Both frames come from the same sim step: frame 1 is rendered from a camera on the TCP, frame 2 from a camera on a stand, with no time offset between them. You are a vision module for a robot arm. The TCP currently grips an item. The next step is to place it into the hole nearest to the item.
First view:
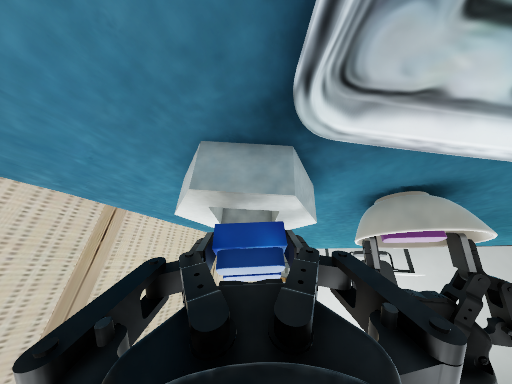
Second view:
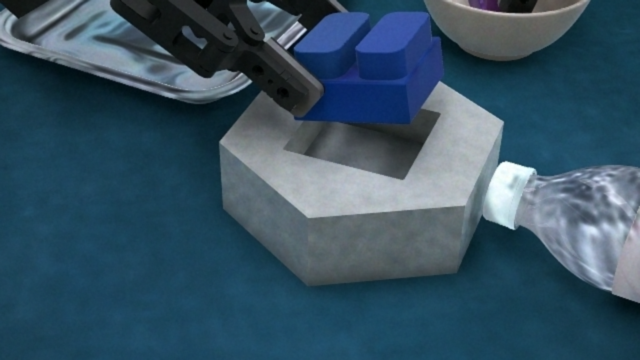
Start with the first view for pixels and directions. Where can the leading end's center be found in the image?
(250, 235)
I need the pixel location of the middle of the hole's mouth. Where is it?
(245, 219)
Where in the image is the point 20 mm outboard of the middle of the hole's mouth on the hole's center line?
(243, 238)
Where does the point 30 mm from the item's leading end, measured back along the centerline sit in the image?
(251, 267)
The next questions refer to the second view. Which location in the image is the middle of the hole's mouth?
(363, 130)
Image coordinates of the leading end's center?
(370, 98)
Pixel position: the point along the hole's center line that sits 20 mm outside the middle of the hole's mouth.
(365, 98)
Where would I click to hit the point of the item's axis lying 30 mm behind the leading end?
(363, 43)
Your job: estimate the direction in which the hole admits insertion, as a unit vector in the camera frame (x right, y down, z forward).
[-0.01, 0.79, 0.62]
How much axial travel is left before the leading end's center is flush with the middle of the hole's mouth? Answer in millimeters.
16.9 mm
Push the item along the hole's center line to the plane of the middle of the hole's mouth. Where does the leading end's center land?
(369, 124)
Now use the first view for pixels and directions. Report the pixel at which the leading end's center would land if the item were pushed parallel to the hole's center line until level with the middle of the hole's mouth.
(251, 219)
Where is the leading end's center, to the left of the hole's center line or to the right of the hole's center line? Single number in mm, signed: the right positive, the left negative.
6.4
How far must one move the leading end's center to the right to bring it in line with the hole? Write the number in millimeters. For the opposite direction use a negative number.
-6.4
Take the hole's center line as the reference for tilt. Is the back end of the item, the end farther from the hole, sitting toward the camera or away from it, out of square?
Toward the camera
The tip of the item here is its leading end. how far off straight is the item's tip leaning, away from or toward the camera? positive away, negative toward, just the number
+12°
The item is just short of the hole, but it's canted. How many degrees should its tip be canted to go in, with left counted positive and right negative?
-5°
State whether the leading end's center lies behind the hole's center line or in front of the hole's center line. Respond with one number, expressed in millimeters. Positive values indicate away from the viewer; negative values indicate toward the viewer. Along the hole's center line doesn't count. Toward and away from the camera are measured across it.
0.5
